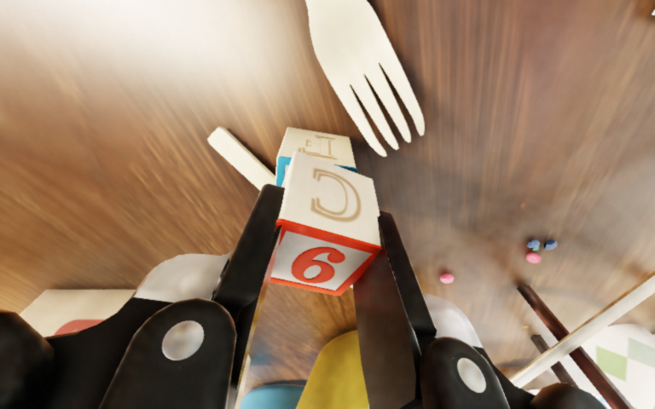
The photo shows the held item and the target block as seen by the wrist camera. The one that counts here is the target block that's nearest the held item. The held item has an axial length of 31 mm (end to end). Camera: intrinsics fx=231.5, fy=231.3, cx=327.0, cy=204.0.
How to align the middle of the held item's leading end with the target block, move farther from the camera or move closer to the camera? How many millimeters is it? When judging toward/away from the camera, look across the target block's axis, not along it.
Farther, 2.1 mm
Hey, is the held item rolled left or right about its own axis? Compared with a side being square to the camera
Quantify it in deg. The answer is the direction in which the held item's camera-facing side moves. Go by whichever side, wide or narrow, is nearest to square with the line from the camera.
Right, 17°
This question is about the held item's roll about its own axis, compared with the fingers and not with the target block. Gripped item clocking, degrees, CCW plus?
-6°
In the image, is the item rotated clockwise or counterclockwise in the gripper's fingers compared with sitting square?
clockwise
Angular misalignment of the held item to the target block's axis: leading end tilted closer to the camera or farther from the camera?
Closer
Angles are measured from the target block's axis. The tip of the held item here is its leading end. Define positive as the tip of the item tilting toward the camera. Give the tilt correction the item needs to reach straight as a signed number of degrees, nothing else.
-7
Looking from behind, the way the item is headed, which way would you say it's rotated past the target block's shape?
Clockwise.
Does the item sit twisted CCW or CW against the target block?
It sits twisted 13° CW.
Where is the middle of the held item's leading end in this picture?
[319, 194]
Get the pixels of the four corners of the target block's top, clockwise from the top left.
[275, 156], [358, 168], [342, 226], [272, 218]
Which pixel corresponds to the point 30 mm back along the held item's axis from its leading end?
[313, 264]
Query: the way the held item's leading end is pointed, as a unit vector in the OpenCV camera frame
[0.04, -0.69, 0.73]
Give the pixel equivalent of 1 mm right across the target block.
2.6
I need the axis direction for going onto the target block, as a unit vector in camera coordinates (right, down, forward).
[0.00, -0.59, 0.81]
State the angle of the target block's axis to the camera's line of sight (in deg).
34°
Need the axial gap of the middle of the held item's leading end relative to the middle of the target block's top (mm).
2.3 mm
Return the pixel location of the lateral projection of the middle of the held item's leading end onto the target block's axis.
[312, 198]
